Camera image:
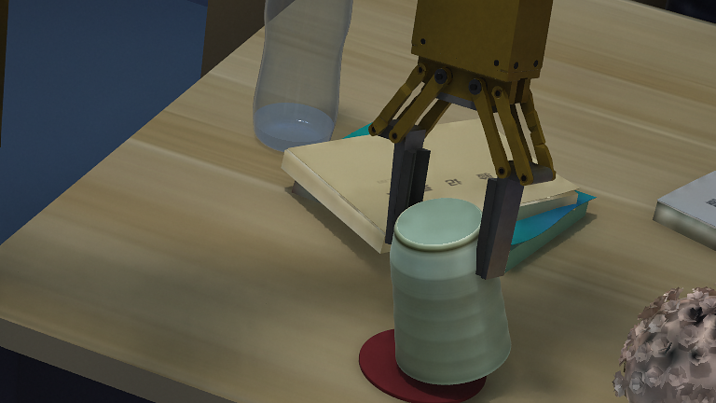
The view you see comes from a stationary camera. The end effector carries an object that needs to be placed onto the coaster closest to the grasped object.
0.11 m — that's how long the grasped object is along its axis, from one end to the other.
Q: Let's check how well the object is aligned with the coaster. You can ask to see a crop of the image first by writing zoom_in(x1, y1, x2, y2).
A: zoom_in(260, 43, 620, 403)
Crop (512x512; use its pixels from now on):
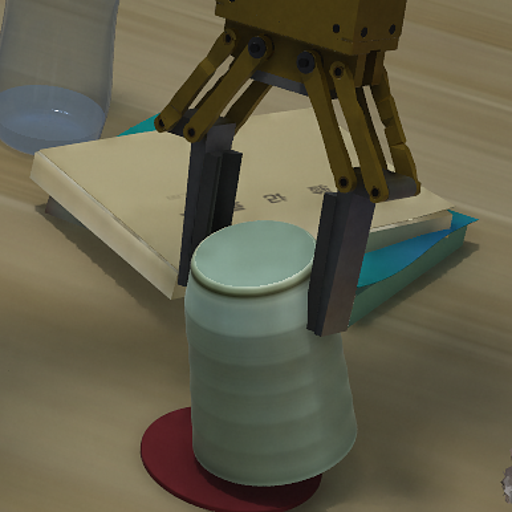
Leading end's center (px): (274, 437)
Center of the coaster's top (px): (231, 456)
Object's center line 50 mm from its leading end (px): (267, 355)
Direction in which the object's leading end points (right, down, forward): [0.09, 0.84, 0.54]
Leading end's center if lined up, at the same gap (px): (235, 432)
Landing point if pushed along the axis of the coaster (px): (270, 461)
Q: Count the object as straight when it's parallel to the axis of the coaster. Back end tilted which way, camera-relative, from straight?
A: Toward the camera.
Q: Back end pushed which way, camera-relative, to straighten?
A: Away from the camera.
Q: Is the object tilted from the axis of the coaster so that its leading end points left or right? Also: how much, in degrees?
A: Right, 12.0 degrees
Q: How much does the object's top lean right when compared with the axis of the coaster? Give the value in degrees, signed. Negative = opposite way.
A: -12.0
